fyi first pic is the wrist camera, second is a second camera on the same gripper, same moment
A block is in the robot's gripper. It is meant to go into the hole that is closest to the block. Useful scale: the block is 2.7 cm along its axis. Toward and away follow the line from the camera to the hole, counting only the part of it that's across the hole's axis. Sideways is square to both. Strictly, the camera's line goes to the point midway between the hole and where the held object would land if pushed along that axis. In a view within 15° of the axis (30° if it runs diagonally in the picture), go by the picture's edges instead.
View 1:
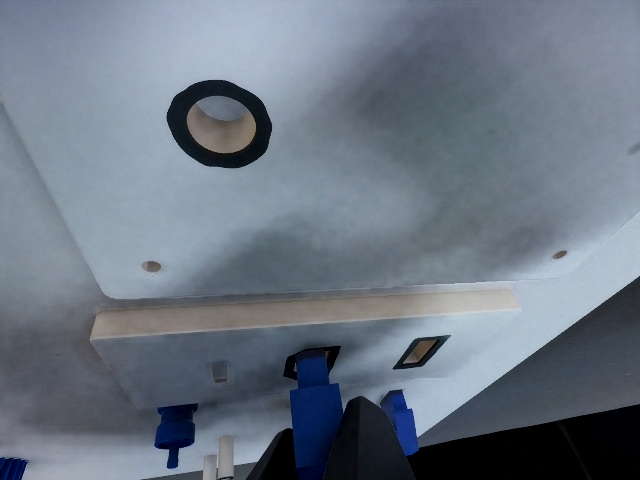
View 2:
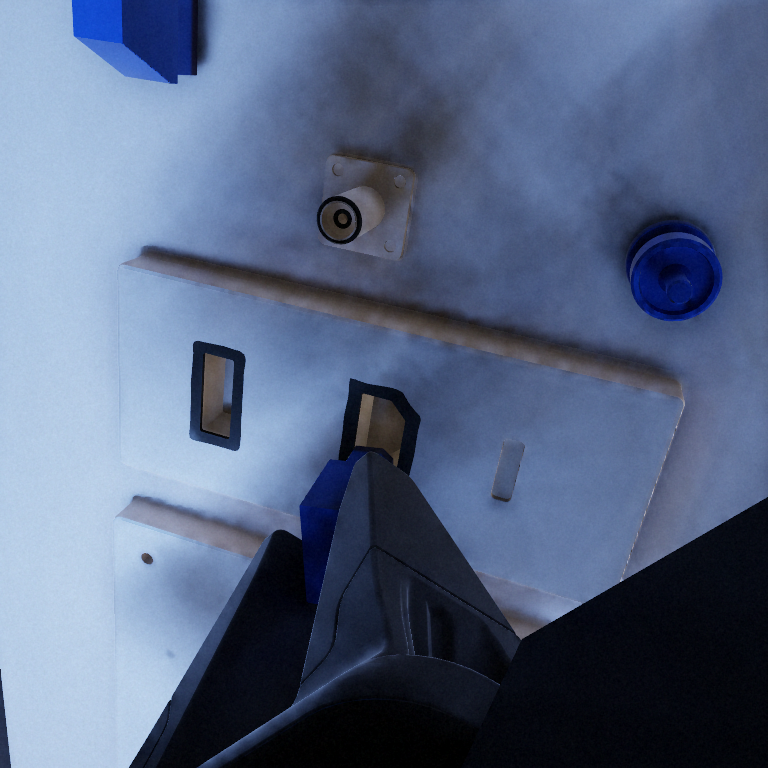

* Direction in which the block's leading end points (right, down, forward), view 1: [-0.14, -0.73, 0.67]
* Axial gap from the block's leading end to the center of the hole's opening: 3.0 mm
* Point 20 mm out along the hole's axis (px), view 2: (347, 486)
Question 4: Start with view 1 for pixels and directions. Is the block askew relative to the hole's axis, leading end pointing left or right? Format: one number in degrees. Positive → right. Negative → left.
1
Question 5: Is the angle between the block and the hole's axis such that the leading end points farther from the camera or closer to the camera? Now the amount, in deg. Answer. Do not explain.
Farther, 1°
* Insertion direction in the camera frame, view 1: [-0.16, -0.74, 0.65]
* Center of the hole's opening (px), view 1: (310, 364)
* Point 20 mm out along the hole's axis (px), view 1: (320, 435)
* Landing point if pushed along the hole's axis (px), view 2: (379, 475)
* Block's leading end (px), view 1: (310, 363)
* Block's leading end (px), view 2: (375, 482)
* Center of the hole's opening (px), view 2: (378, 438)
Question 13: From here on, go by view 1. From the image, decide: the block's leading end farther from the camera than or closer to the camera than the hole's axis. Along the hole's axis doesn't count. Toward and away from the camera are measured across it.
Closer
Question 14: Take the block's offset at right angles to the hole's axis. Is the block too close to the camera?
Yes.
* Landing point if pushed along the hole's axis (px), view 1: (309, 353)
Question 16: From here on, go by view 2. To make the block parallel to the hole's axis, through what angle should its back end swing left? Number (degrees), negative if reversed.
1
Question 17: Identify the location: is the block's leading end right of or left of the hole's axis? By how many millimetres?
Right, 4.3 mm
